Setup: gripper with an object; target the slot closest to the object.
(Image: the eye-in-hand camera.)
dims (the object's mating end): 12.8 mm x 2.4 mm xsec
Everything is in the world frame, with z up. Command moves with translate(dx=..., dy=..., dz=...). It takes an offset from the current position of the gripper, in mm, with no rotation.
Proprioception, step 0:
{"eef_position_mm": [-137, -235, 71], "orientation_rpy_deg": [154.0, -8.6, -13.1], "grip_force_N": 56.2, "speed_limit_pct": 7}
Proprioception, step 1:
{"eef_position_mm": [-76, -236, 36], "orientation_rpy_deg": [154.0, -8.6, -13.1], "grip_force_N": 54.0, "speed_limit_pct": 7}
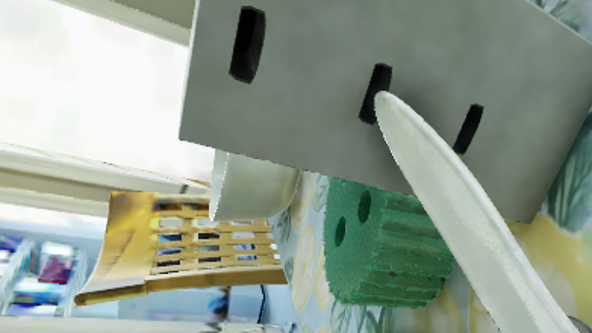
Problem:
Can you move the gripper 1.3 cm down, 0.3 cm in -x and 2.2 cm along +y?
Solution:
translate(dx=-3, dy=22, dz=-13)
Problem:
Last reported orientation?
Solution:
[154.0, -8.6, -13.1]
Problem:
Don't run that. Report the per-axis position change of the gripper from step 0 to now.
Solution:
[61, -1, -35]
